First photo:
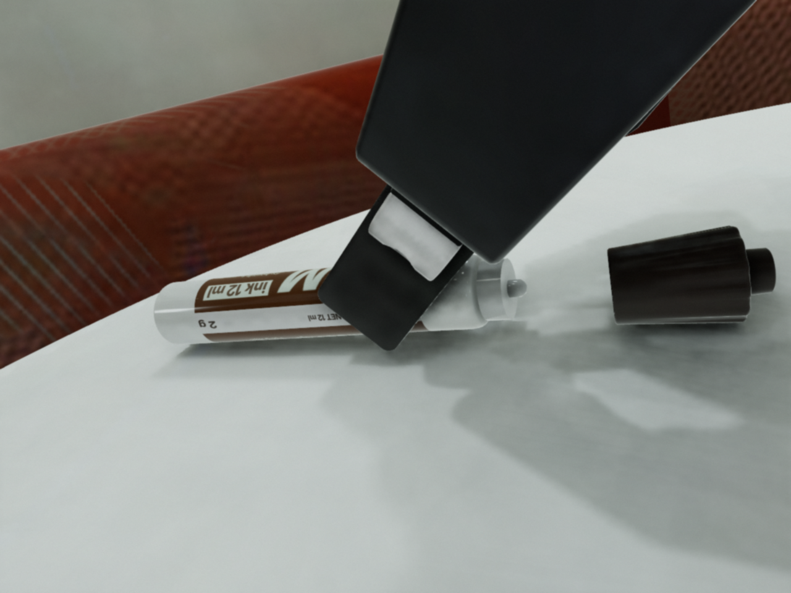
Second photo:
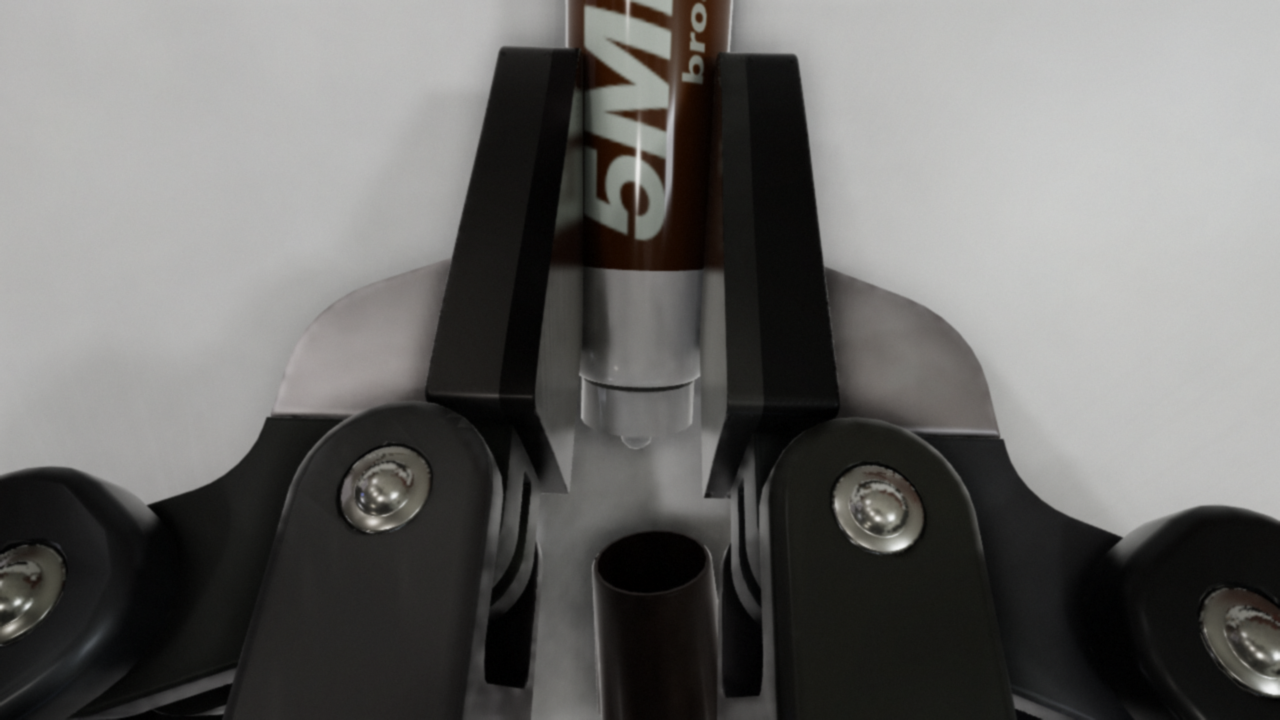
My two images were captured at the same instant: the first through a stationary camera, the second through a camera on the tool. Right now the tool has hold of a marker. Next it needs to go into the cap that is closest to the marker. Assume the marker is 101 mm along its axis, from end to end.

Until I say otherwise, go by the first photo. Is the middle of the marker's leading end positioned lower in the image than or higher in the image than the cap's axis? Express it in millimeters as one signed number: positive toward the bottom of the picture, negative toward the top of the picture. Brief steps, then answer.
Leading end at (527, 287), cap at (611, 286)
Gap along the axis ≈ 16.9 mm
Pushed straight in, it lands at (610, 278)
Its miss has a component of 8.5 px toward the top of the picture
Scale that way ≈ 4.84 px/mm
Offset = 8.5 / 4.84 = 1.8 mm
So: -1.8

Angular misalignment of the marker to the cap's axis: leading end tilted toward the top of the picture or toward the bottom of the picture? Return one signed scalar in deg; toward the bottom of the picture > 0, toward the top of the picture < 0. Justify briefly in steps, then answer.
Leading end at (527, 287)
50 mm back along its center line: (329, 302)
If it were straight, that would be at (318, 310)
The difference has a component of 7.1 px toward the top of the picture
At about 4.05 px/mm, that's 7.1 / 4.05 = 1.8 mm
Its tail end leans asin(1.8 / 50) = 2° that way, so its leading end points toward the bottom of the picture
So: +2

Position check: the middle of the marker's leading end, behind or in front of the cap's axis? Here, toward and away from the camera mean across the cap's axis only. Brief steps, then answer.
The first photo: leading end at (527, 287), cap at (611, 286)
The second photo: leading end at (636, 447), cap at (651, 559)
Let g be the gap along the axis, d the offset away from the first photo's camera, and s the offset downward in the first photo
s ≈ -1.8 mm
In the first photo it looks 16.9 mm out along the axis: 1.0 g + 0.01 d = 16.9
In the second photo it looks -0.6 mm across the axis (right is positive): 0.94 d - 0.34 s = -0.6
Solving: g = 16.9 mm, d = -1.3 mm
So: In front

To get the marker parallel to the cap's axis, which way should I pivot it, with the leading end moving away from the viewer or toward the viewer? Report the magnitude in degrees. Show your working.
Leading end at (527, 287)
50 mm back along its center line: (329, 302)
If it were straight, that would be at (318, 310)
The difference has a component of 9.9 px away from the viewer
At about 1.8 px/mm, that's 9.9 / 1.8 = 5.5 mm
Its tail end leans asin(5.5 / 50) = 6° that way, so its leading end points toward the viewer
So: 6° away
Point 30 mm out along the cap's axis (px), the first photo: (469, 301)
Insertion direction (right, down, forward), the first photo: [0.94, -0.11, -0.33]
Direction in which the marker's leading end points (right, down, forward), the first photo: [0.90, -0.07, -0.43]
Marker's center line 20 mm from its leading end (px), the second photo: (640, 284)
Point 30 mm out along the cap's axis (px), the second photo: (631, 339)
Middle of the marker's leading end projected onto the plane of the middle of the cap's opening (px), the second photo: (647, 569)

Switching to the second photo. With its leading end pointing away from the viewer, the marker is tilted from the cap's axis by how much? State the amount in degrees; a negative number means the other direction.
0
